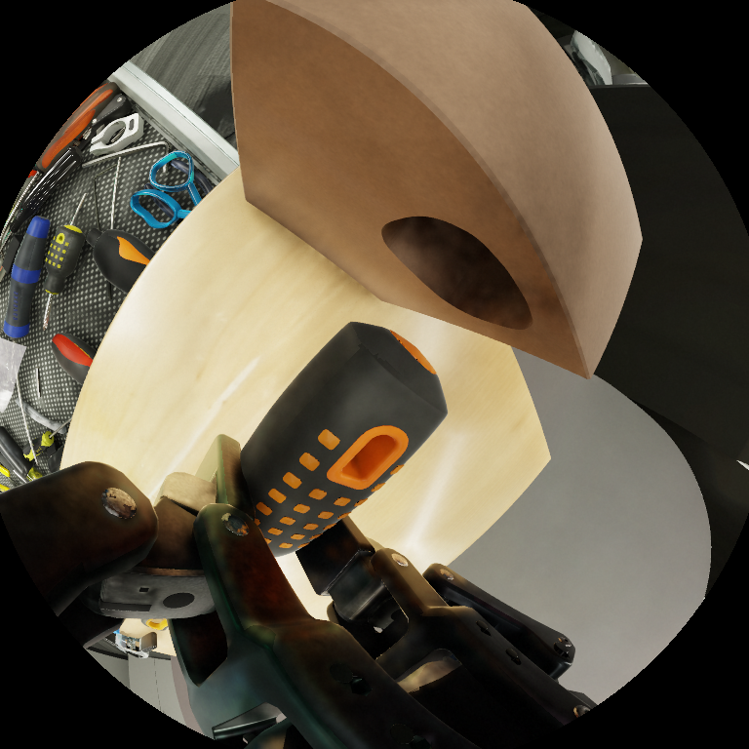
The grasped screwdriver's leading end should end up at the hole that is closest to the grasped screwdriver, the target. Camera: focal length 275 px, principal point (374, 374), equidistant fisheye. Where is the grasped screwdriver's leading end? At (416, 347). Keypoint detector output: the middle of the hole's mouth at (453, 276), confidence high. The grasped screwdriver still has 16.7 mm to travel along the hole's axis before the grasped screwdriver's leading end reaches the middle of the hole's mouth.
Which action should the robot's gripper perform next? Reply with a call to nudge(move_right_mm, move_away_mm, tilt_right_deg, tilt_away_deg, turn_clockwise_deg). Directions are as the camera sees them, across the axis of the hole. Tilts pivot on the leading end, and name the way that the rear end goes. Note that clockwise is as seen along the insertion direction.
nudge(-2.1, -3.6, 7, -8, 0)
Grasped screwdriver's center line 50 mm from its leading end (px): (288, 483)
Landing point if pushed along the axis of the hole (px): (458, 287)
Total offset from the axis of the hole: 4.1 mm
